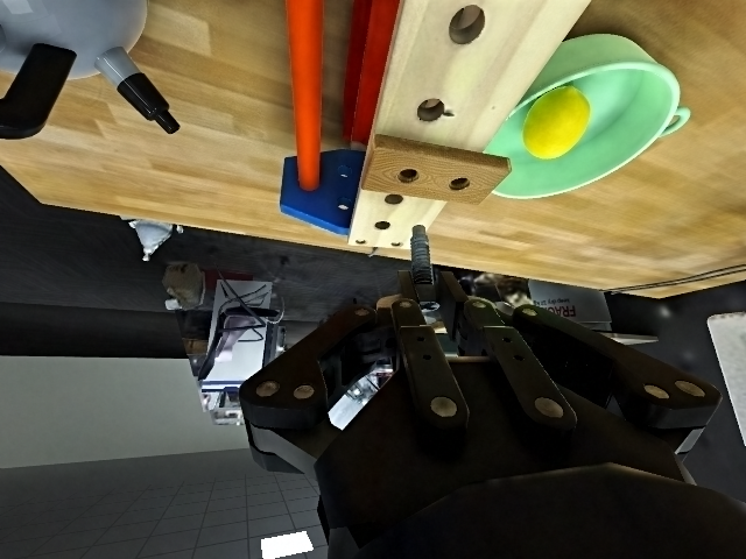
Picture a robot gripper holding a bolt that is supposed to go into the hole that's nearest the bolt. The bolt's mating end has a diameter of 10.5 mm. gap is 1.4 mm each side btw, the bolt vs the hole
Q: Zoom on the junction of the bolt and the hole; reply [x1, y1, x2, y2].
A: [310, 150, 480, 320]
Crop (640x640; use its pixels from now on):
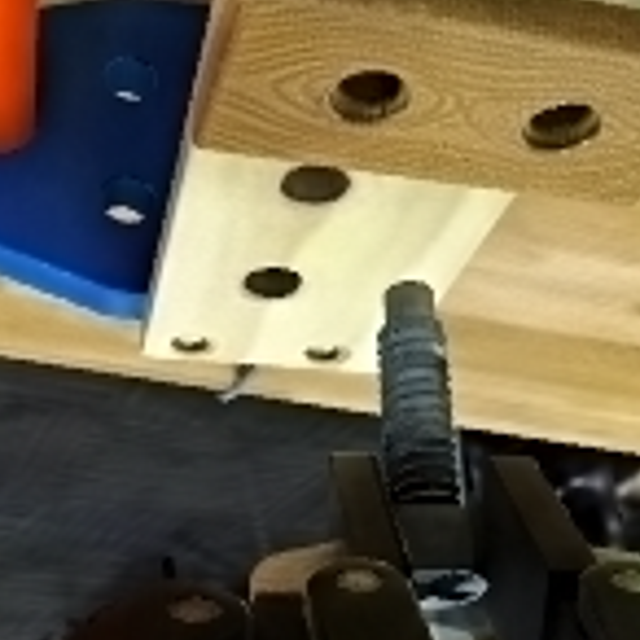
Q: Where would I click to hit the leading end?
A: x=408, y=293
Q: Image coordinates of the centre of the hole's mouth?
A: x=369, y=99
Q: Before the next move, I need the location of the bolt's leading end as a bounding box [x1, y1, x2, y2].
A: [382, 278, 433, 307]
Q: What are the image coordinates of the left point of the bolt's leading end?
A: x=382, y=295
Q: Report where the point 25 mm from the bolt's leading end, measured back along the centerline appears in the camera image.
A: x=417, y=426
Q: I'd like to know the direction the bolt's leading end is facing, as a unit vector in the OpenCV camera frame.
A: [0.00, -0.91, 0.42]
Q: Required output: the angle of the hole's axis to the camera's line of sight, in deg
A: 52
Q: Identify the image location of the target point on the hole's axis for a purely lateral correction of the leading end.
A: x=380, y=270
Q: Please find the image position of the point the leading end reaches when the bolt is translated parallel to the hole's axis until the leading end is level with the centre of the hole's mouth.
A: x=395, y=127
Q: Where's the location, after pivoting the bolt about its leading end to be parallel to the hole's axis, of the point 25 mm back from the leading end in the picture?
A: x=418, y=432
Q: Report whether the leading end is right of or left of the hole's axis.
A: right
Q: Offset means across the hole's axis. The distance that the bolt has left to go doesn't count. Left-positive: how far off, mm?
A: -4 mm
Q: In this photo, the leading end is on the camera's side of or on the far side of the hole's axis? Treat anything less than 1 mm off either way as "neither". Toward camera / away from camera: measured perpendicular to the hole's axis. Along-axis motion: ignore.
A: far side
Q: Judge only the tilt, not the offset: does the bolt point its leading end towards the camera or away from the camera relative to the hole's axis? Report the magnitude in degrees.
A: 5 degrees away
